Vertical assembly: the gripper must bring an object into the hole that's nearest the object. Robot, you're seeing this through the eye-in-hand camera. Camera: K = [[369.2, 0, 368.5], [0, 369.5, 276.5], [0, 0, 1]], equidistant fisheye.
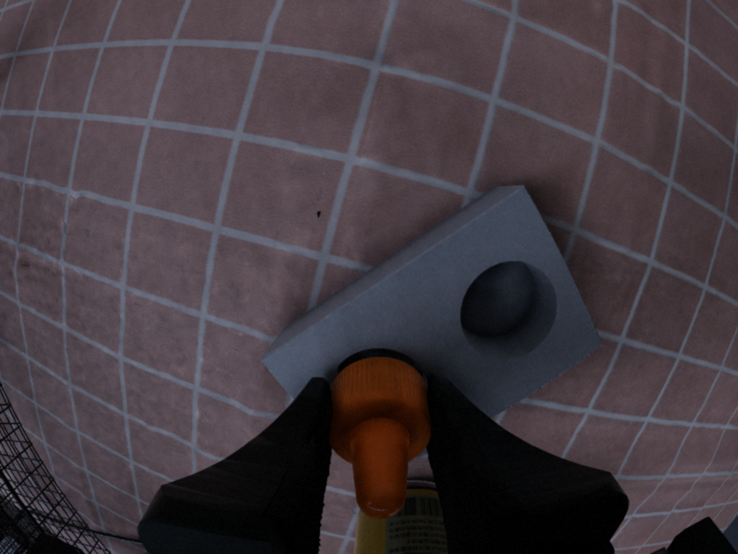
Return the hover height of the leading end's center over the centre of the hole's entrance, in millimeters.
2

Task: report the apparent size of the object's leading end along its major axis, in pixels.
96

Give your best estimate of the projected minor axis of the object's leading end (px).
74

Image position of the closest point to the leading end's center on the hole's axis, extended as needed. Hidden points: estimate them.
[378, 396]

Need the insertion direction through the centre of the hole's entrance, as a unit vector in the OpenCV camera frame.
[0.06, -0.22, 0.97]

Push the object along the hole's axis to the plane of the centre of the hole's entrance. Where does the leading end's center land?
[378, 392]

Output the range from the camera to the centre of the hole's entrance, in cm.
12.4 cm

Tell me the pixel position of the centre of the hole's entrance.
[379, 393]

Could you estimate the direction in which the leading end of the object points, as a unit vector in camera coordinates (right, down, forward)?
[0.00, -0.34, 0.94]

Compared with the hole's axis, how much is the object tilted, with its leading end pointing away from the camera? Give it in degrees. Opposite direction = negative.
-7

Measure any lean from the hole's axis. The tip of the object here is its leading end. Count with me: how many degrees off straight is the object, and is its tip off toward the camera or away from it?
7 degrees, toward the camera.

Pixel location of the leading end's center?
[378, 396]

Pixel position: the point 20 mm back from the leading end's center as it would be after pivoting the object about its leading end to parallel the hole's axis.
[376, 432]

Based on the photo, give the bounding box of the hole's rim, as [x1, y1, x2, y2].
[330, 348, 428, 432]
